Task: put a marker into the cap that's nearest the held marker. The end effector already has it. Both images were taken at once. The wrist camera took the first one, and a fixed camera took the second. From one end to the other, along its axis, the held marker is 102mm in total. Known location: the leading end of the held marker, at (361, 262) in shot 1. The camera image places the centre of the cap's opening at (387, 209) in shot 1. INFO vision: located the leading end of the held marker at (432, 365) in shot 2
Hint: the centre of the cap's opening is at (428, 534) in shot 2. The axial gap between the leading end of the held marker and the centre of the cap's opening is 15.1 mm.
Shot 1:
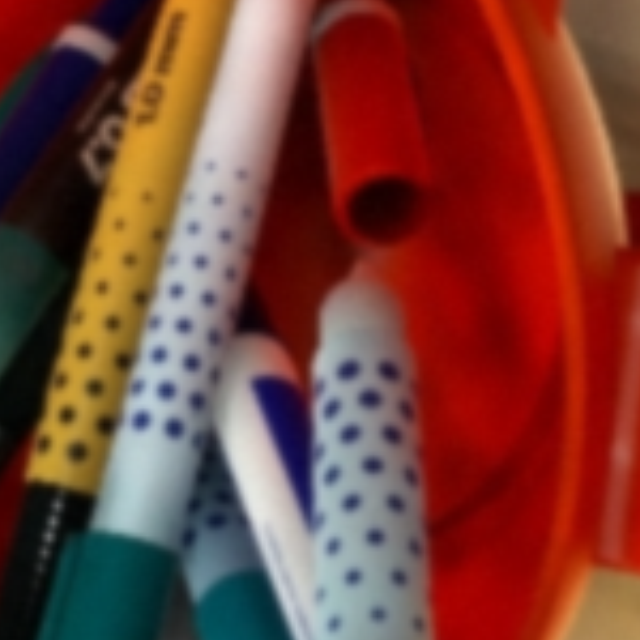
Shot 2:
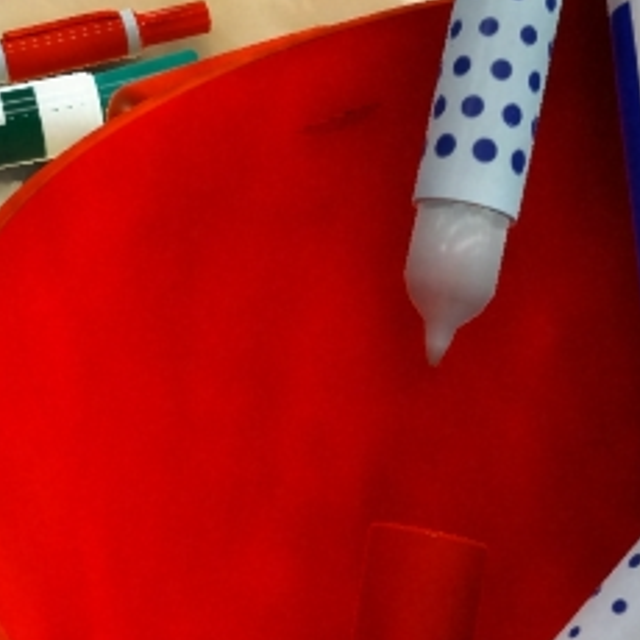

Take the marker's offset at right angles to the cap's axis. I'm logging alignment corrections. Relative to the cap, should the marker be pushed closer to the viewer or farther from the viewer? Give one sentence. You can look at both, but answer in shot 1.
It should be pushed farther from the viewer.
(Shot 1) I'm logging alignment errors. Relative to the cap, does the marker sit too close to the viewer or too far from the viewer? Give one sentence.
It sits too close to the viewer.
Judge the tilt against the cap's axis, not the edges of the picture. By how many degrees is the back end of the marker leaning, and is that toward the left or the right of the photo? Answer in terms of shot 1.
4.4°, toward the left.
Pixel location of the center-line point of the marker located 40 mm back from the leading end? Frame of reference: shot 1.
(371, 570)
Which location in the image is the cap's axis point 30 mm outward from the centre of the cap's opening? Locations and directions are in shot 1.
(420, 402)
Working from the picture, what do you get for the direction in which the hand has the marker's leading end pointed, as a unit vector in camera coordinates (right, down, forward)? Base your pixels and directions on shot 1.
[-0.03, -0.81, 0.59]
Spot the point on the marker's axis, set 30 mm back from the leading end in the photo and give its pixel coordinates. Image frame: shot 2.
(494, 66)
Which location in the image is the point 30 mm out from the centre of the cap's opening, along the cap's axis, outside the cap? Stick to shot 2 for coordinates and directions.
(476, 238)
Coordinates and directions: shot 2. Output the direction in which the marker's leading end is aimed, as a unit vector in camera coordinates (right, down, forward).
[-0.24, 0.96, -0.16]
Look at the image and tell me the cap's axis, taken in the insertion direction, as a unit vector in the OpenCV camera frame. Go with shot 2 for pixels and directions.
[-0.21, 0.95, -0.23]
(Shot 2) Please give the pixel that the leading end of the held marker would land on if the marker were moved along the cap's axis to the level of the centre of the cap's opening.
(405, 523)
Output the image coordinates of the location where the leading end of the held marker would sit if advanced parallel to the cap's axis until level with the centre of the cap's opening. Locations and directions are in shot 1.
(347, 170)
